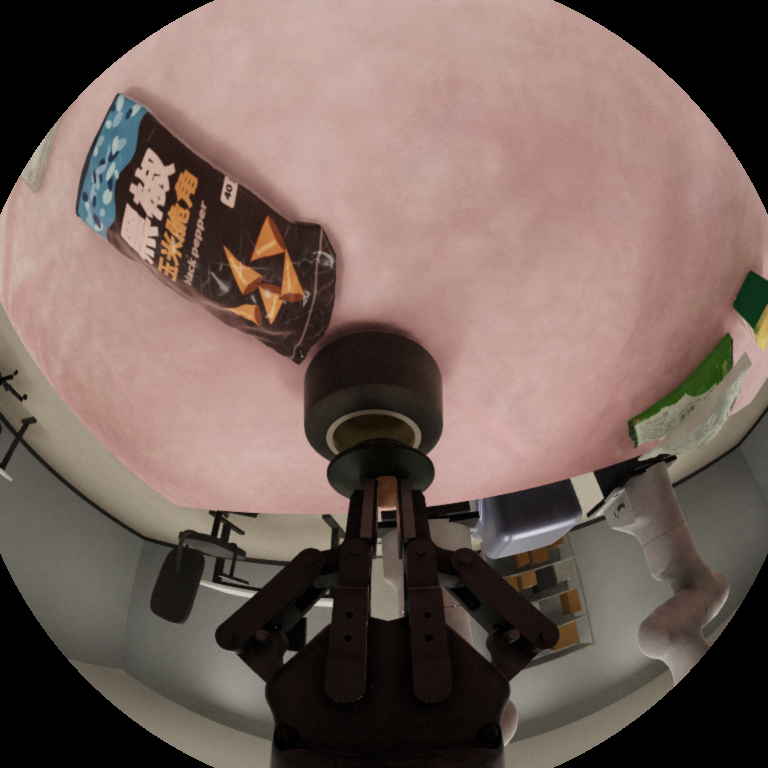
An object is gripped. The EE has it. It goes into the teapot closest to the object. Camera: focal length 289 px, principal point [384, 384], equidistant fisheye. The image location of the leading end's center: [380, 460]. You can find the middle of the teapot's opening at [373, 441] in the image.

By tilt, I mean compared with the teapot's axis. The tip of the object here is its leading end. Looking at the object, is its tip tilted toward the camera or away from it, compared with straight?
away

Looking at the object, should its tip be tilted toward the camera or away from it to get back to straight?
toward
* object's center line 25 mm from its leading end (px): [381, 498]

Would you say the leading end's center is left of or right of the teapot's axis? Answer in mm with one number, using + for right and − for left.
3.7

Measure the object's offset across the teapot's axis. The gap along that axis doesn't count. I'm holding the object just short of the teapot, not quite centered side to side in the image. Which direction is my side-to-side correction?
Leftward.
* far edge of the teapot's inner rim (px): [374, 463]
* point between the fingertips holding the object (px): [387, 500]
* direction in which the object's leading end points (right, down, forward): [-0.02, -0.62, 0.79]
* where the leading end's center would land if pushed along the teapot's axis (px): [379, 442]
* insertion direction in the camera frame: [-0.03, -0.68, 0.73]

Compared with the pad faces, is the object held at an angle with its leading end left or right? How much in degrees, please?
left, 1.5°
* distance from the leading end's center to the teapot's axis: 3.8 mm
